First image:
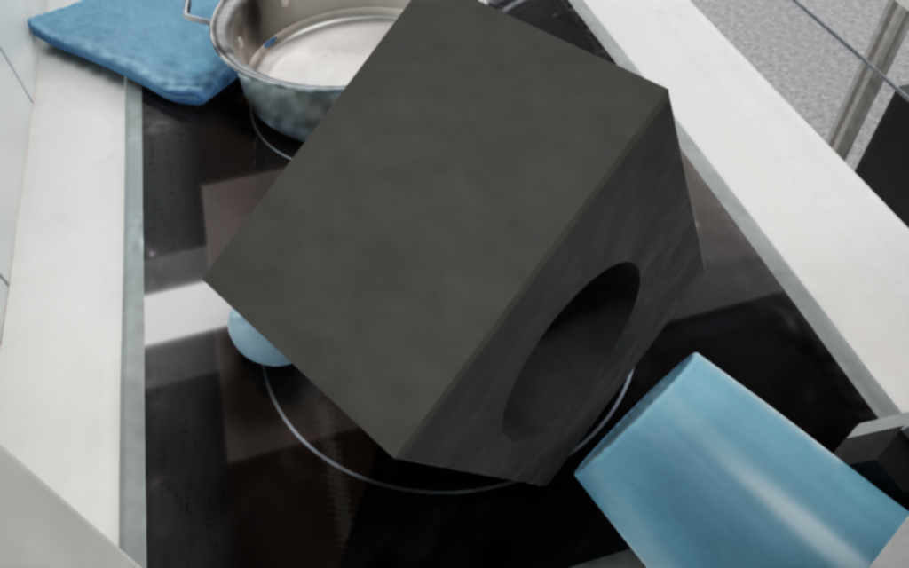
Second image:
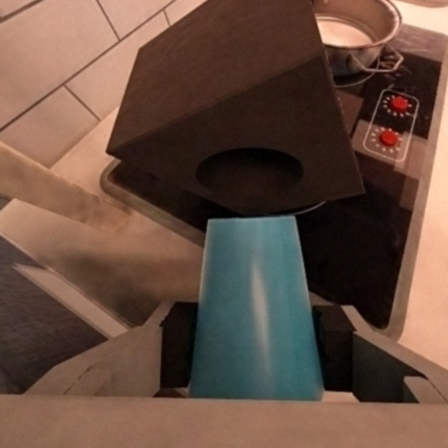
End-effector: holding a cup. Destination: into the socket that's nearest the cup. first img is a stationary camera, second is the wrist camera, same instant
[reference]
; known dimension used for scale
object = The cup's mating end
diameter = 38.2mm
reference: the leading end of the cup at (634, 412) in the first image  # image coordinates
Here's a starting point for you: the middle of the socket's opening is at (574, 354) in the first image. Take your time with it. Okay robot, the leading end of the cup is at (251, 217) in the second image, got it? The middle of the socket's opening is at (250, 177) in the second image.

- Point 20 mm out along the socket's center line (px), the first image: (664, 419)
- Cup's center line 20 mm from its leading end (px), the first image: (718, 494)
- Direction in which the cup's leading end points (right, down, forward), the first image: [-0.69, -0.69, 0.23]
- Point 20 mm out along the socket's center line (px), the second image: (252, 230)
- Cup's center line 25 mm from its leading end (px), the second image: (254, 290)
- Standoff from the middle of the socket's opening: 14.3 mm
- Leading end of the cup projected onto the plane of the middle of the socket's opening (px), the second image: (250, 182)
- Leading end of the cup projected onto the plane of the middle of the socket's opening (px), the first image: (572, 368)

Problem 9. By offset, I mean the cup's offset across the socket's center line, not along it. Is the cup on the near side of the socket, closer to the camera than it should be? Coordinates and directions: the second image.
No

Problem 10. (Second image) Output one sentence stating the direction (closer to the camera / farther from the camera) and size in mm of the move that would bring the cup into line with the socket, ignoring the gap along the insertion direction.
Move it 4.6 mm closer to the camera.

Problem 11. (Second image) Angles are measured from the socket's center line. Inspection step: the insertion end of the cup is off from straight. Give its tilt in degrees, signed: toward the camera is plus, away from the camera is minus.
17°

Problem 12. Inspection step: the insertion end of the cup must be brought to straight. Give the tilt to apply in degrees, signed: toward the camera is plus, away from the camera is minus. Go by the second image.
-17°

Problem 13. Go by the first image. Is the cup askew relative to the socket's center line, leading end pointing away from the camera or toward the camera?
Toward

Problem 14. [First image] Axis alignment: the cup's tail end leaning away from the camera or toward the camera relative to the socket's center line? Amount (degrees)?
14 degrees away
